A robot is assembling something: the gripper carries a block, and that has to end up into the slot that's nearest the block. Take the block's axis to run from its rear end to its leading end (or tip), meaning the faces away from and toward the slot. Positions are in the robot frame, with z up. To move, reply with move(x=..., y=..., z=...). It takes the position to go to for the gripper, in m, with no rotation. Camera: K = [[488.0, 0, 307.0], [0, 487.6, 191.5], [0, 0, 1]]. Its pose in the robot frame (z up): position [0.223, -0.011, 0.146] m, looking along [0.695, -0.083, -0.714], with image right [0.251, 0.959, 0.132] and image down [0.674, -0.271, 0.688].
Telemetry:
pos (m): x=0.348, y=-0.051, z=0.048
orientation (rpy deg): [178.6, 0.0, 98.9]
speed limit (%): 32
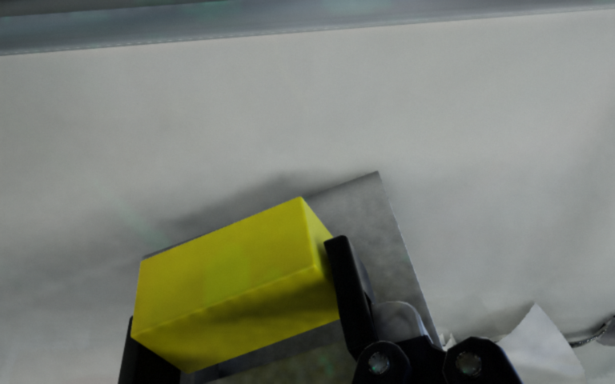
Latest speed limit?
32%

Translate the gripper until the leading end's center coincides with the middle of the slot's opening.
move(x=0.356, y=-0.050, z=0.048)
